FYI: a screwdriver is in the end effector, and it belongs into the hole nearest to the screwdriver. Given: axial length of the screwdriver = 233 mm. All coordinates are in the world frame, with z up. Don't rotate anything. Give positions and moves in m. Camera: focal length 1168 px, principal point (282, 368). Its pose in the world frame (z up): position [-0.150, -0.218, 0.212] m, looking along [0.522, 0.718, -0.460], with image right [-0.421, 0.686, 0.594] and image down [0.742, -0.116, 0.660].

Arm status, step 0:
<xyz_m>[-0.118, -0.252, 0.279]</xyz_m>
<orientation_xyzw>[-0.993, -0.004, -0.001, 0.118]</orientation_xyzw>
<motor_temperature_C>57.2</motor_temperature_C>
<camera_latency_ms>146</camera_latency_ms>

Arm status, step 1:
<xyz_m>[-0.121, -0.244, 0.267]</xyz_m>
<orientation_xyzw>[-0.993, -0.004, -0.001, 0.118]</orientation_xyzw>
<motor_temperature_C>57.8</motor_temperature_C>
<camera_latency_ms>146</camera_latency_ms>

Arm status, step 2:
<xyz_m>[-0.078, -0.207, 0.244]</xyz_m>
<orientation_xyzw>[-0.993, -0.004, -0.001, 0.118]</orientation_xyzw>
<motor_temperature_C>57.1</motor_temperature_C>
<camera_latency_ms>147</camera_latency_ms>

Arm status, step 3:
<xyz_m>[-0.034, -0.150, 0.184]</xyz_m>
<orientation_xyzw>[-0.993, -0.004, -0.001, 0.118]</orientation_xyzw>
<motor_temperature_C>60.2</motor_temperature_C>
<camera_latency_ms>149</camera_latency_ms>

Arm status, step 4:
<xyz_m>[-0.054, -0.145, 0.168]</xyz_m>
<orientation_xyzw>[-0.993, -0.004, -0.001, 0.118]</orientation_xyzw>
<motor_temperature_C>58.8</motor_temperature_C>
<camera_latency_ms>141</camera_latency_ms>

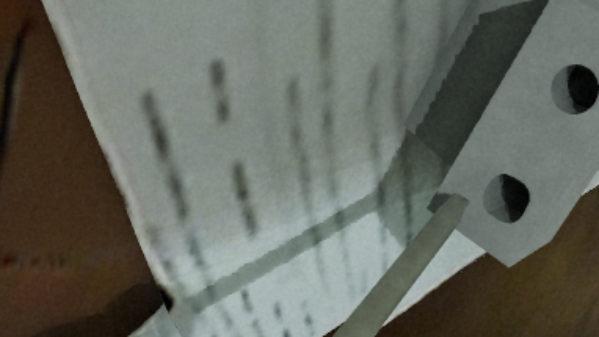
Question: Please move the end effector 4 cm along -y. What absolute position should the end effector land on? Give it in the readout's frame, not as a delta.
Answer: [-0.054, -0.185, 0.168]
